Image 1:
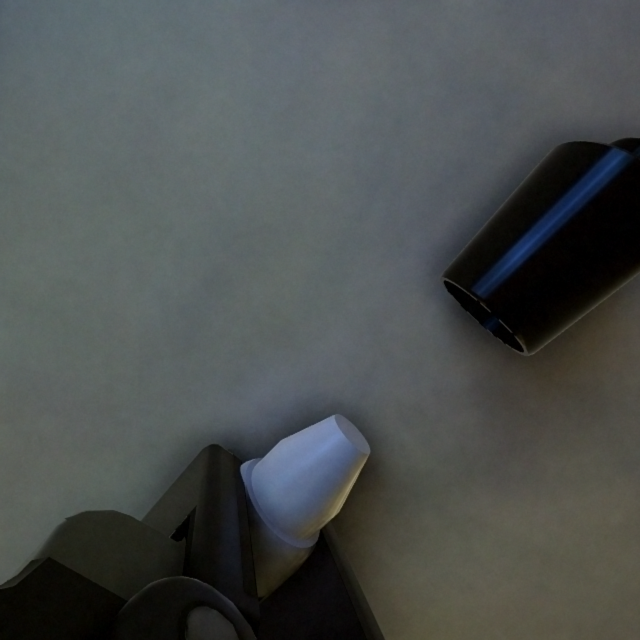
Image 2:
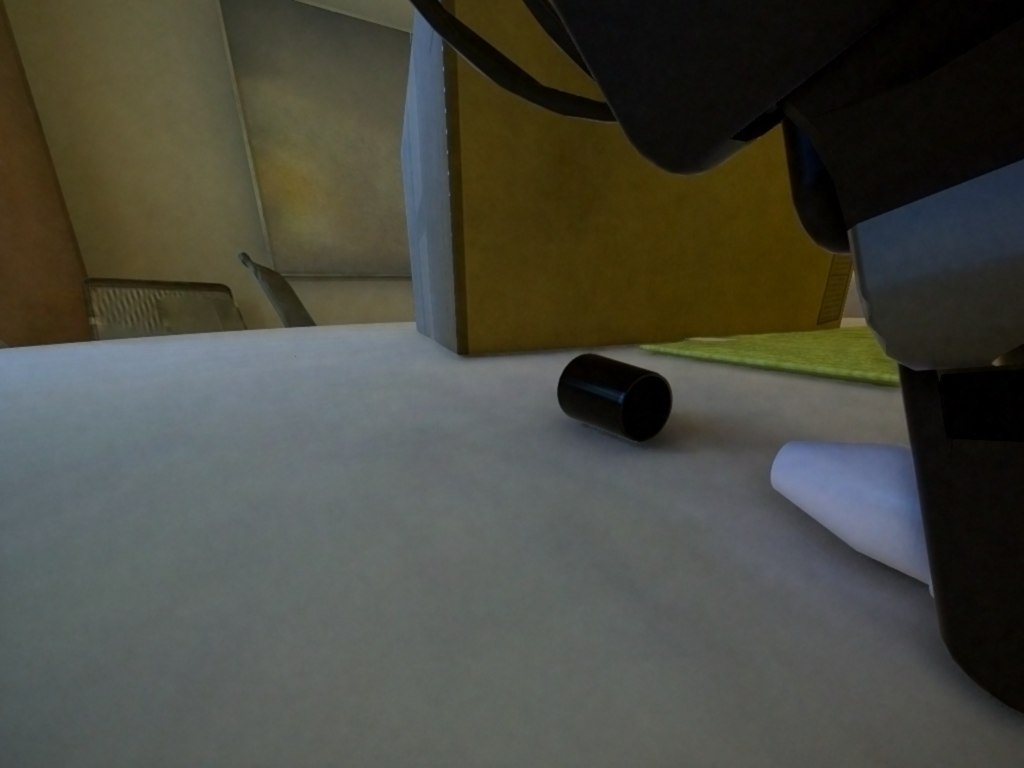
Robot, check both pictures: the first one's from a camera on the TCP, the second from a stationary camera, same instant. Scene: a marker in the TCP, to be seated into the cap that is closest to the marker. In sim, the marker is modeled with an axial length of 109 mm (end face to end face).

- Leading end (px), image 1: (352, 433)
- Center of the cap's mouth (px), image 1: (481, 315)
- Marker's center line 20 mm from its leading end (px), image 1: (269, 513)
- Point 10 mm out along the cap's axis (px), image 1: (430, 363)
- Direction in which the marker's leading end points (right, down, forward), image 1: [0.69, -0.71, -0.14]
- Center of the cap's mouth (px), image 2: (647, 408)
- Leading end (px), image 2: (786, 465)
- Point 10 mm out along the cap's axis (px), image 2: (686, 421)
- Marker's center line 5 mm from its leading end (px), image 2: (828, 480)
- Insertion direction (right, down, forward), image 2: [-0.41, -0.20, 0.89]
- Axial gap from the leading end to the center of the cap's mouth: 26.7 mm
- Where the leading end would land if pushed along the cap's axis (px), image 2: (648, 415)
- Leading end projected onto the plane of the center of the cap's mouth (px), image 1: (478, 315)

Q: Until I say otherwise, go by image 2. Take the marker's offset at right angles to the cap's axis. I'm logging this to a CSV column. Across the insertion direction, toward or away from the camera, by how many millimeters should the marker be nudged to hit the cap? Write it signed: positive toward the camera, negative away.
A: 1.4

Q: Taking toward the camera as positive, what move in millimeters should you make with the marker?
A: 1.4 mm

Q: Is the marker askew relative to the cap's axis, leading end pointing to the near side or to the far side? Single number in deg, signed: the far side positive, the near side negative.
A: 0
